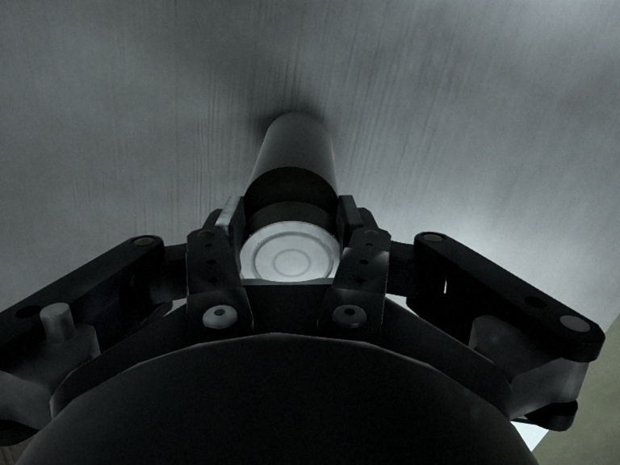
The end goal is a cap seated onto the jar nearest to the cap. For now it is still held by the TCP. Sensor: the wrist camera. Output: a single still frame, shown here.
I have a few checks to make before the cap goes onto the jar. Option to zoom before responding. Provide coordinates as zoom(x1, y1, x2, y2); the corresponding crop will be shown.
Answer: zoom(170, 110, 380, 320)
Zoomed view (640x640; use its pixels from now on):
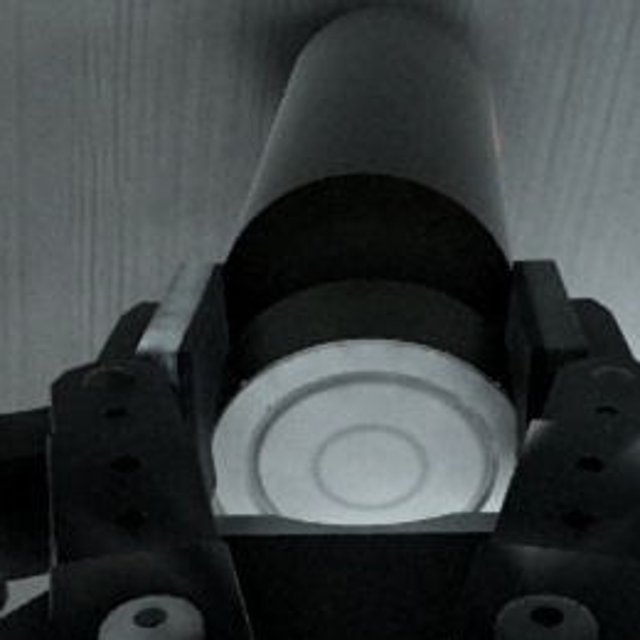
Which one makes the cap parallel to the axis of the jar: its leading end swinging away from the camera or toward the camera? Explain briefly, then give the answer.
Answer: Leading end at (369, 403)
10 mm back along its center line: (370, 454)
If it were straight, that would be at (365, 444)
The difference has a component of 9.9 px away from the camera
At about 6.5 px/mm, that's 9.9 / 6.5 = 1.5 mm
Its back end leans asin(1.5 / 10) = 9° that way, so its leading end points toward the camera
So: away
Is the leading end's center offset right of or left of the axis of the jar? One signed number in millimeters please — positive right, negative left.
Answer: 1.6
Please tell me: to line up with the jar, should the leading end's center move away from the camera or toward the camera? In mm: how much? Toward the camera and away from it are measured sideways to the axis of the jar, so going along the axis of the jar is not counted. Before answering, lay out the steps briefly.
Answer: Leading end at (369, 403), jar at (368, 316)
Gap along the axis ≈ 5.4 mm
Pushed straight on, it lands at (372, 382)
Its miss has a component of 65.0 px away from the camera
Scale that way ≈ 6.4 px/mm
Offset = 65.0 / 6.4 = 10.2 mm
So: 10.2 mm toward
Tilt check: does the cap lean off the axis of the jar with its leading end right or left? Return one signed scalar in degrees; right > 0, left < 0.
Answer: -4
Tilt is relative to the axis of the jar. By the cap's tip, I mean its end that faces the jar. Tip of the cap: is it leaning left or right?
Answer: Left.
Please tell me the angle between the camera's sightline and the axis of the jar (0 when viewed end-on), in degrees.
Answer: 28
